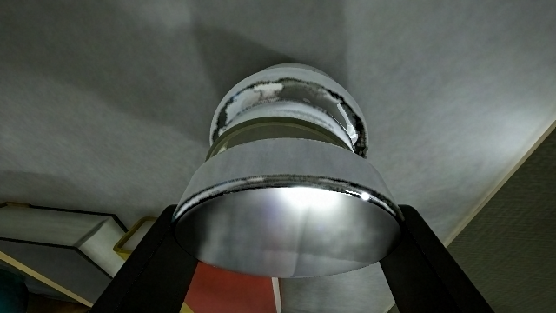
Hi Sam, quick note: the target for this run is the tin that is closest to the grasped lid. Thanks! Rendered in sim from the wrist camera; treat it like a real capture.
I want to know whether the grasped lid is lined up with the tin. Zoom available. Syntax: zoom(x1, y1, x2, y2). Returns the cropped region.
zoom(130, 30, 410, 310)
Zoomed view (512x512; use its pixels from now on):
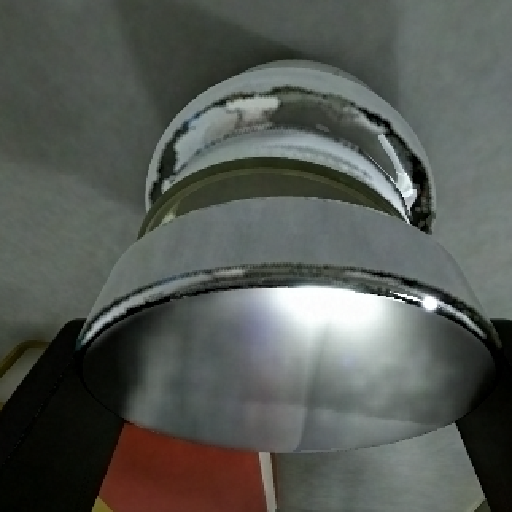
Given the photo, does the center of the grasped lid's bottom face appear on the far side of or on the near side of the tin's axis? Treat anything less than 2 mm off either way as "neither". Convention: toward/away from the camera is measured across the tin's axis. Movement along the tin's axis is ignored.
neither
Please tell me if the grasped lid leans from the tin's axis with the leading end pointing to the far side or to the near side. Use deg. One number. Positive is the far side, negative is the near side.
-8
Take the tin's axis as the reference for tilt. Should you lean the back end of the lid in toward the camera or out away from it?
toward
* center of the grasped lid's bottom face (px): (283, 332)
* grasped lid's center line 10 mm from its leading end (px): (283, 387)
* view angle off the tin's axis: 46 degrees
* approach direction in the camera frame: [0.12, -0.55, 0.83]
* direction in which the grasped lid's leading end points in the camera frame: [0.02, -0.67, 0.74]
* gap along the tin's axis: 8.5 mm
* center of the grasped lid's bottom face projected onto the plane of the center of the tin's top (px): (286, 299)
